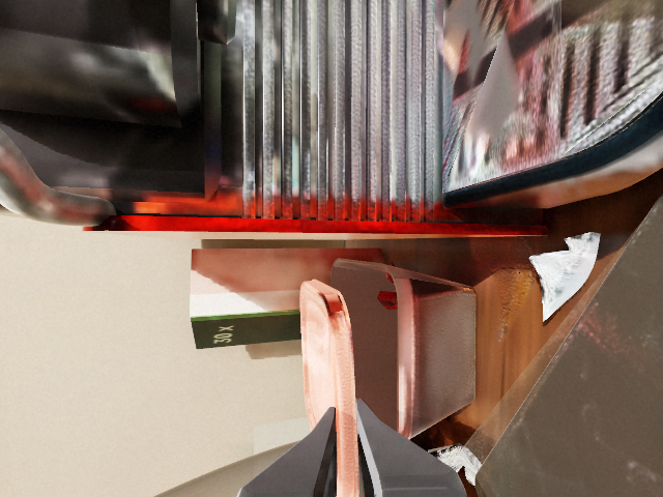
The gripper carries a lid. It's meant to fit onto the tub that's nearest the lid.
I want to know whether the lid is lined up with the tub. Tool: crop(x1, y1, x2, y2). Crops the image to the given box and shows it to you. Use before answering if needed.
crop(140, 87, 550, 497)
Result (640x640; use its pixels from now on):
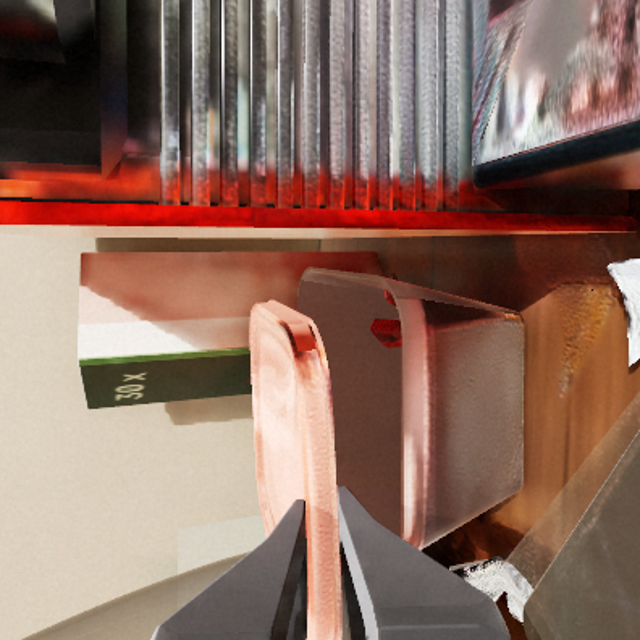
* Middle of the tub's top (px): (338, 393)
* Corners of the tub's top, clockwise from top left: (296, 264), (405, 277), (404, 596), (296, 465)
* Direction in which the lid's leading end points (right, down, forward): [0.97, -0.05, 0.23]
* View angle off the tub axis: 67°
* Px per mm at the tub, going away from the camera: 1.0
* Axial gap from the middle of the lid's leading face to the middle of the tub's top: 17.5 mm
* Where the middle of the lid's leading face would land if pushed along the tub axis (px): (336, 437)

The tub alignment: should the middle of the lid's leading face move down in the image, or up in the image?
Up

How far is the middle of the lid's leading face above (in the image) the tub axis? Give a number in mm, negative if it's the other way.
-16.6

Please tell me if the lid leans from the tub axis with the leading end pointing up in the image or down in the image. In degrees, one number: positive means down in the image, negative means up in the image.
0

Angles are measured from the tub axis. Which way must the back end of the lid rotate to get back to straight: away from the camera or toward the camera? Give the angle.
Toward the camera, 7°

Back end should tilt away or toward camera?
toward

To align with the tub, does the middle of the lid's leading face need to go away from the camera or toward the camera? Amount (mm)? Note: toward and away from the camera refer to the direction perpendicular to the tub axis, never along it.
Toward, 7.3 mm

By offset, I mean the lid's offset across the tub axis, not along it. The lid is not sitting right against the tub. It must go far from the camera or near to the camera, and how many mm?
Near to the camera, by 7.3 mm.
